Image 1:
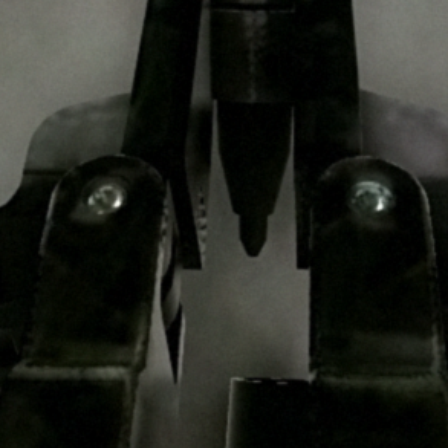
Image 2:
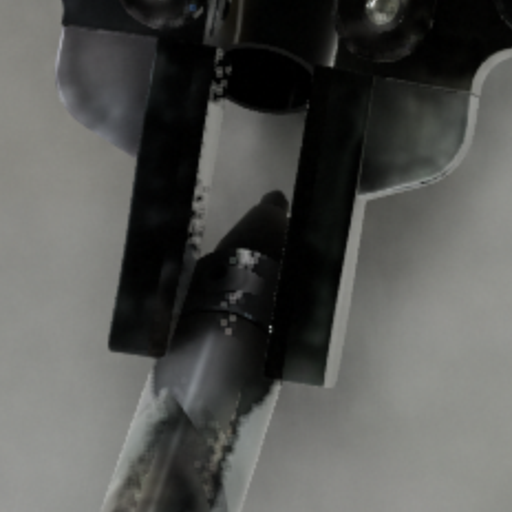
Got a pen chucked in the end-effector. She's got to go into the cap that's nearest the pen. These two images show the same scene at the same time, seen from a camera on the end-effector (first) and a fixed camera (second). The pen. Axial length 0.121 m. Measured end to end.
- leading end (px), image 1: [252, 257]
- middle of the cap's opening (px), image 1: [287, 381]
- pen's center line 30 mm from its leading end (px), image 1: [255, 49]
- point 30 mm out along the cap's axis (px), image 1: [291, 165]
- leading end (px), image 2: [278, 193]
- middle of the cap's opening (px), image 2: [263, 78]
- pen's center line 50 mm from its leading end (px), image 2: [198, 428]
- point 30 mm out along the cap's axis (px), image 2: [215, 274]
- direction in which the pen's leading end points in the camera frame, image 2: [0.18, -0.55, 0.81]
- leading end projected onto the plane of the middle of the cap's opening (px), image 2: [304, 85]
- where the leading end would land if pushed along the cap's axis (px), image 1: [249, 379]
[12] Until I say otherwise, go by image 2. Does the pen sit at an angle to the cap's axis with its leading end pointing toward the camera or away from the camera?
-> away
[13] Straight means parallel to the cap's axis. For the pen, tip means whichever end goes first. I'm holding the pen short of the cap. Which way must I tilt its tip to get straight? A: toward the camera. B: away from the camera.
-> A
